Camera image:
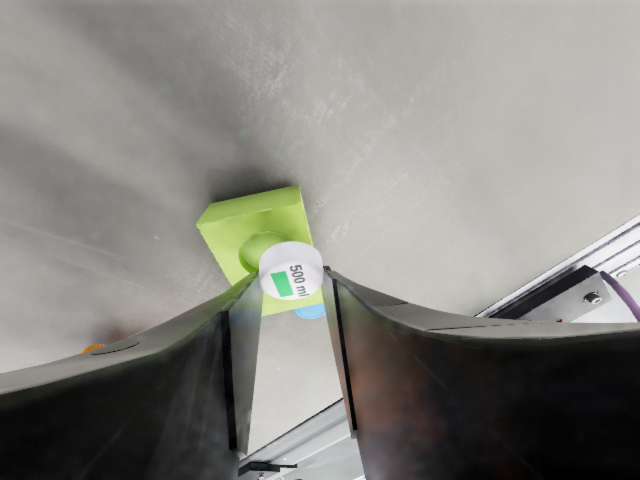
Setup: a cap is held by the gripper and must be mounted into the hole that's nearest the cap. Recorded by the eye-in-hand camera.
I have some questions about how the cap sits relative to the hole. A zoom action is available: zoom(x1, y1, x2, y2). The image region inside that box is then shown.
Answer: zoom(190, 150, 360, 320)
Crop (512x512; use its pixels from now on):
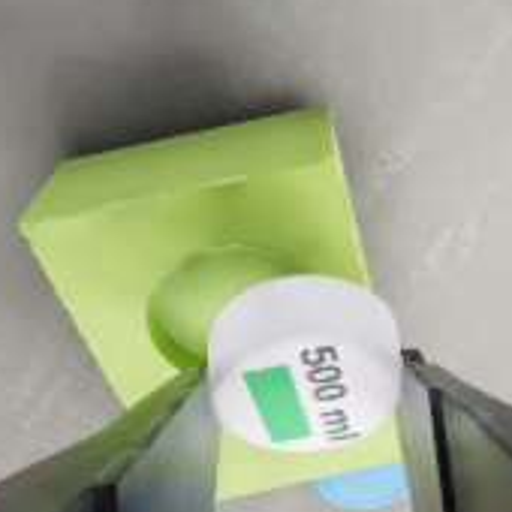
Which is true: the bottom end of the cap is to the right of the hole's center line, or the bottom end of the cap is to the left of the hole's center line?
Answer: Right
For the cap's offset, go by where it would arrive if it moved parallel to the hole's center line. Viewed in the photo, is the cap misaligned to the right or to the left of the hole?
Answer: Right
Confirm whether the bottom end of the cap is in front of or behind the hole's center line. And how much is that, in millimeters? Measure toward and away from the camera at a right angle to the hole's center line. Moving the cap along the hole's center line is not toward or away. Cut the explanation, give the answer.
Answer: 7.4 mm in front
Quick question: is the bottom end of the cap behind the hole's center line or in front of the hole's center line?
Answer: In front
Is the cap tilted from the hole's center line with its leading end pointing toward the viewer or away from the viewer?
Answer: Toward
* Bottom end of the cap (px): (305, 344)
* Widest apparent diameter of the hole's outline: 184 px
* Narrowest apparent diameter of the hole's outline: 142 px
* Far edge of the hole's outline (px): (239, 387)
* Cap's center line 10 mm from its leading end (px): (307, 389)
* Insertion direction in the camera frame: [-0.13, -0.55, 0.83]
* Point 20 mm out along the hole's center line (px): (233, 392)
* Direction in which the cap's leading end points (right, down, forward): [-0.13, -0.66, 0.74]
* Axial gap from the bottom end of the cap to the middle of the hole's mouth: 15.5 mm
